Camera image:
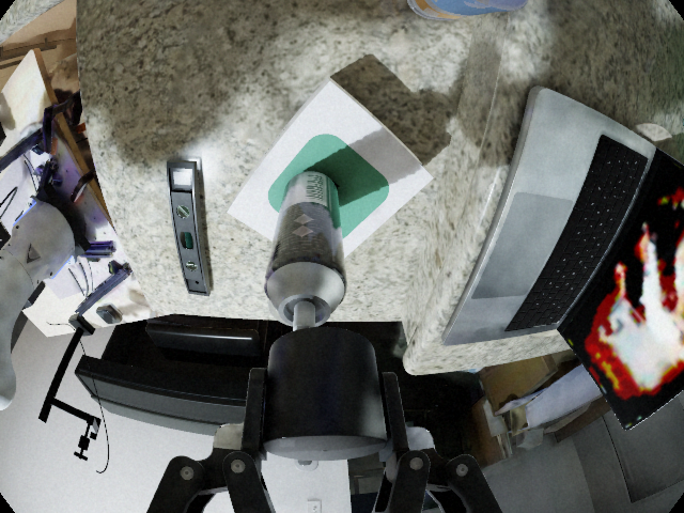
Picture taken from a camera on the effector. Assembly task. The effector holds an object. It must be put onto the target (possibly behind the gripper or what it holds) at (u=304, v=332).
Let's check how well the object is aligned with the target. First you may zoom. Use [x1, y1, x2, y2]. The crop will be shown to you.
[240, 280, 390, 430]
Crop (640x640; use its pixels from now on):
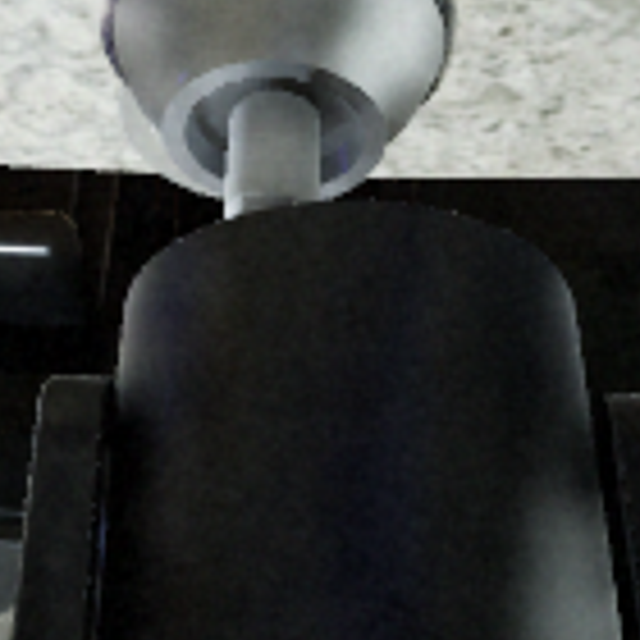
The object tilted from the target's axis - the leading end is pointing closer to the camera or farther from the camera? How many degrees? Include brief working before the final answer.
Leading end at [349, 331]
30 mm back along its center line: [356, 575]
If it were straight, that would be at [357, 575]
The difference has a component of 0.2 px closer to the camera
At about 3.14 px/mm, that's 0.2 / 3.14 = 0.1 mm
Its back end leans asin(0.1 / 30) = 0° that way
Answer: 0°
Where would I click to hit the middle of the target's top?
[271, 223]
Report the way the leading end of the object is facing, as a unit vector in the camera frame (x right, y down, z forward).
[-0.06, -0.63, 0.78]
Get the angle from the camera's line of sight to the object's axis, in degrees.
59°
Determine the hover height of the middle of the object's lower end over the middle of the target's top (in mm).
17.0 mm
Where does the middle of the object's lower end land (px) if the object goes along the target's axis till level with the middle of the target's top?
[346, 213]
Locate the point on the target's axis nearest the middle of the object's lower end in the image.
[268, 340]
